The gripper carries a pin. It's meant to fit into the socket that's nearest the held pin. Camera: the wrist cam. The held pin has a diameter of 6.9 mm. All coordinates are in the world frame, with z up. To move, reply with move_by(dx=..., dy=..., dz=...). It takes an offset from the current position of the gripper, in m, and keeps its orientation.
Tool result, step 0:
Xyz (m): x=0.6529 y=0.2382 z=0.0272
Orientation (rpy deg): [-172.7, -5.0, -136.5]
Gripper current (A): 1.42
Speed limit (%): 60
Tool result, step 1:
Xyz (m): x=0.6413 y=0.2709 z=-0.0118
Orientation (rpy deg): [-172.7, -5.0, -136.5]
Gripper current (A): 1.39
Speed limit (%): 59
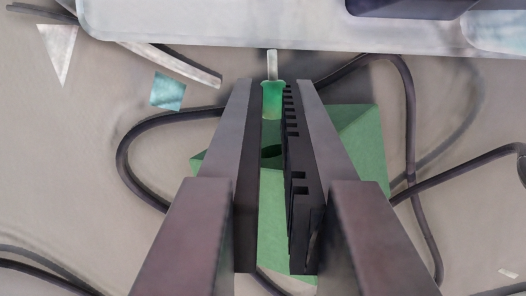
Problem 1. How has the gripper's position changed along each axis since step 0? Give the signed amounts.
x=-0.0116 y=0.0327 z=-0.0390
